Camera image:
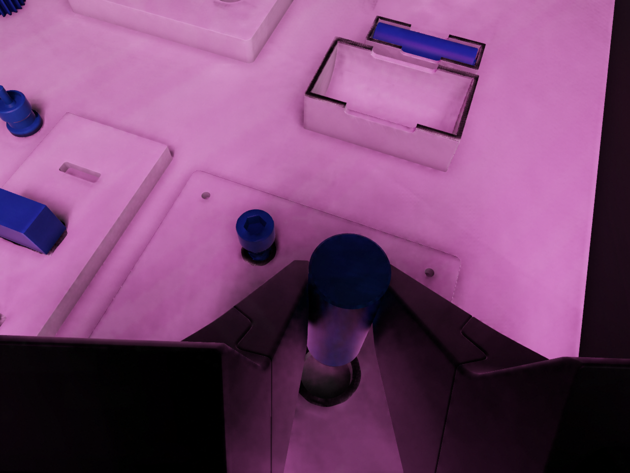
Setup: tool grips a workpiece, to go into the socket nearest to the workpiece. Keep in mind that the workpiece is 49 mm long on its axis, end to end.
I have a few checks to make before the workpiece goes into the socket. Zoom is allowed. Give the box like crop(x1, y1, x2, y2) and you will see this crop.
crop(250, 210, 460, 420)
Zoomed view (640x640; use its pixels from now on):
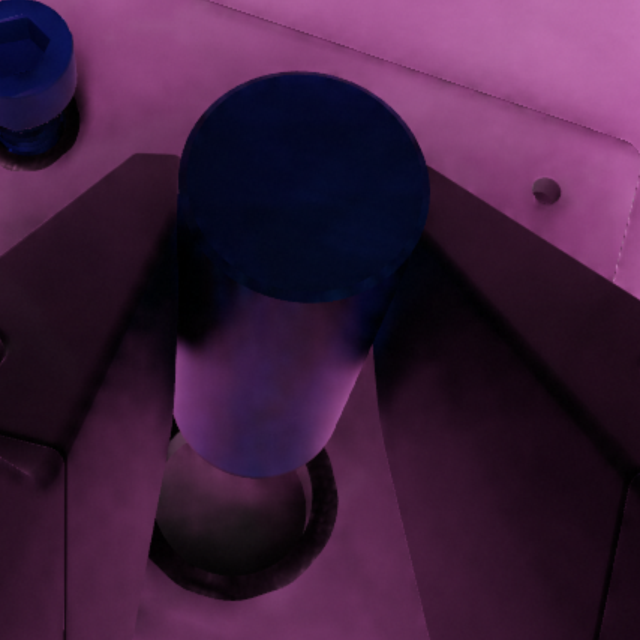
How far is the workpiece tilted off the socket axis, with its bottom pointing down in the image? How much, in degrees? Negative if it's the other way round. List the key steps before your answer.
Bottom at (255, 393)
30 mm back along its center line: (280, 284)
If it were straight, that would be at (278, 280)
The difference has a component of 3.5 px down in the image
At about 12.56 px/mm, that's 3.5 / 12.56 = 0.3 mm
Its top leans asin(0.3 / 30) = 1° that way, so its bottom points up in the image
Answer: -1
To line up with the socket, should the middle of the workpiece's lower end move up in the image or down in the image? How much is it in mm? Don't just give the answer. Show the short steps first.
Bottom at (255, 393), socket at (232, 491)
Gap along the axis ≈ 21.1 mm
Pushed straight in, it lands at (243, 449)
Its miss has a component of 42.3 px up in the image
Scale that way ≈ 9.48 px/mm
Offset = 42.3 / 9.48 = 4.5 mm
Answer: down, 4.5 mm
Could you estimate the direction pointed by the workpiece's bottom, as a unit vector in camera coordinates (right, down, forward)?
[-0.03, 0.47, 0.88]
